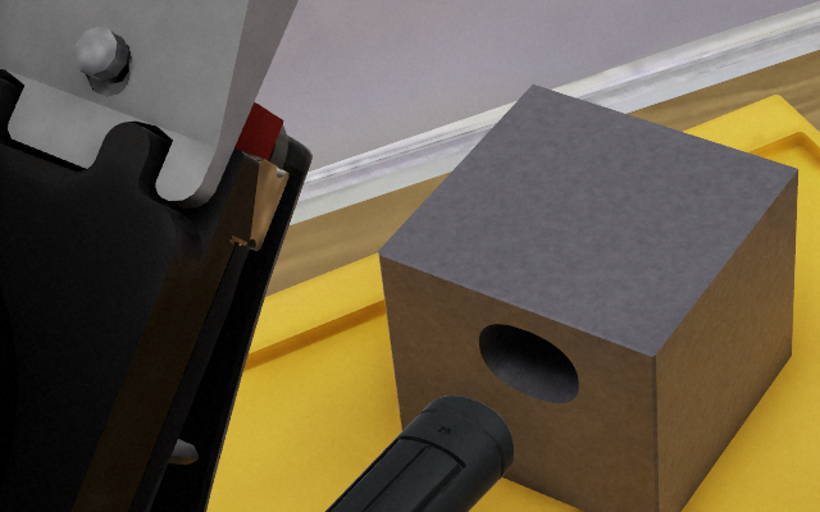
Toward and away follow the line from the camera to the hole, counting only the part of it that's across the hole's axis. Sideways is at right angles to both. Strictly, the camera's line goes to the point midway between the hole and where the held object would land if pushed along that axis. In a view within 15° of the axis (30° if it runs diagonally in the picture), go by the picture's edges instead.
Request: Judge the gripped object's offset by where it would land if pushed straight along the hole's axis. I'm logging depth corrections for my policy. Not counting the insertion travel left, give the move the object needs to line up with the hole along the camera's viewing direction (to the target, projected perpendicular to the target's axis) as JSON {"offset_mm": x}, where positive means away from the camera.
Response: {"offset_mm": 4.6}

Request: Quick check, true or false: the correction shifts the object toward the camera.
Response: False

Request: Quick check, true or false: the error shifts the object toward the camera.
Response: True

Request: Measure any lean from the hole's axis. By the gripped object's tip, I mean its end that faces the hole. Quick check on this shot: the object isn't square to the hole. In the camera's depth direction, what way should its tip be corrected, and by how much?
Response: Toward the camera, 8°
